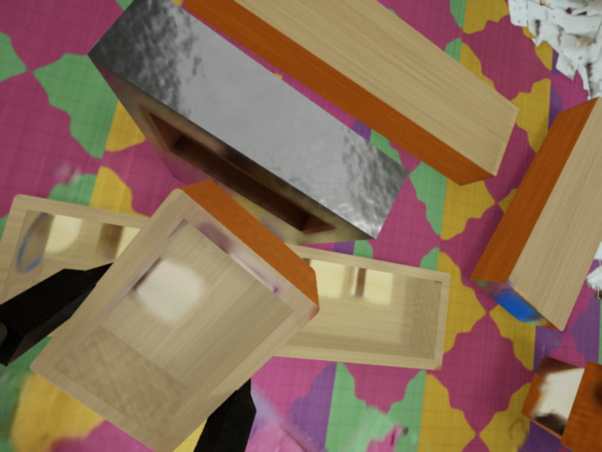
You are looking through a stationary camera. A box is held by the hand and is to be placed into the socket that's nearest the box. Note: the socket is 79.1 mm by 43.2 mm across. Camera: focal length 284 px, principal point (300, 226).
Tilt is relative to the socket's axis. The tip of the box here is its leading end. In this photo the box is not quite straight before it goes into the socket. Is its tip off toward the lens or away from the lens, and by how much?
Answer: Toward the lens, 24°

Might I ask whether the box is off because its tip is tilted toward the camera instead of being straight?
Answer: Yes

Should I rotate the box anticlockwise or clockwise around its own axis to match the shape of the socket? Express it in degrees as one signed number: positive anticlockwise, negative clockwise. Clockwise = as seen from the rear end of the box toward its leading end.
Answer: -1

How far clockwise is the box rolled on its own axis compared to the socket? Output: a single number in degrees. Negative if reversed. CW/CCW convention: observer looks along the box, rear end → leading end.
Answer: -1

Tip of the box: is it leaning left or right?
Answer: Right.

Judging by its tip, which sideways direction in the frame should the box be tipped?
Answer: Left

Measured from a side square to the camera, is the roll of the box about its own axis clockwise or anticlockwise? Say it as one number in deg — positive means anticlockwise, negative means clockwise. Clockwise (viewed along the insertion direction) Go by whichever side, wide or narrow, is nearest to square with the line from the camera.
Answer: -5

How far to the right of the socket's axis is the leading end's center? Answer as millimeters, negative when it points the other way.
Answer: 19.9

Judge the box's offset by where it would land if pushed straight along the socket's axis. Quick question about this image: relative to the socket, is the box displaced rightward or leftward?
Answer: It's displaced rightward.
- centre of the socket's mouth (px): (240, 184)
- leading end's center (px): (260, 237)
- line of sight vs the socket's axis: 77°
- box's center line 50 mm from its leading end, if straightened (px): (200, 339)
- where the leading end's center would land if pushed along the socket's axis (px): (278, 206)
